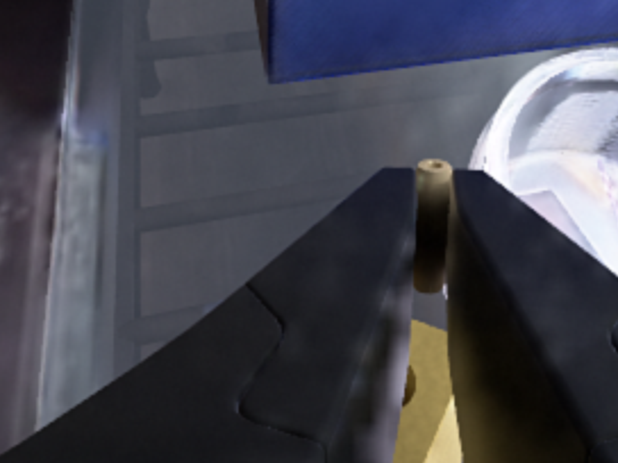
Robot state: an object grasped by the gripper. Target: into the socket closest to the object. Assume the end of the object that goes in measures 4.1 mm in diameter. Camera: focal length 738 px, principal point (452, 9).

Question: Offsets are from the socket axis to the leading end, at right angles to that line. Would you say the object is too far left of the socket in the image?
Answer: No
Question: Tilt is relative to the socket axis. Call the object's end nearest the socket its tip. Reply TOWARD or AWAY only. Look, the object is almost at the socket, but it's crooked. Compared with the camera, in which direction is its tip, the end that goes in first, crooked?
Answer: TOWARD
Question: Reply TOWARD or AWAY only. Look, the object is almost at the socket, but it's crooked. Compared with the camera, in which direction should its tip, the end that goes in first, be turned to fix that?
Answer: AWAY
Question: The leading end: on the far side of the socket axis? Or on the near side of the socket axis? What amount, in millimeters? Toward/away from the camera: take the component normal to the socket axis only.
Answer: 0.4 mm to the far side
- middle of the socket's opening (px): (381, 382)
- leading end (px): (428, 285)
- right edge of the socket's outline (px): (416, 384)
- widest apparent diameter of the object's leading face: 34 px
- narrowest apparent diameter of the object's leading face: 19 px
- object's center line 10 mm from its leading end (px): (432, 209)
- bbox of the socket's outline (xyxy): [346, 353, 416, 414]
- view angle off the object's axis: 59 degrees
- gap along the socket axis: 17.2 mm
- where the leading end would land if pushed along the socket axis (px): (420, 381)
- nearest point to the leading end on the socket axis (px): (386, 286)
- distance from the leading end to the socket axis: 5.1 mm
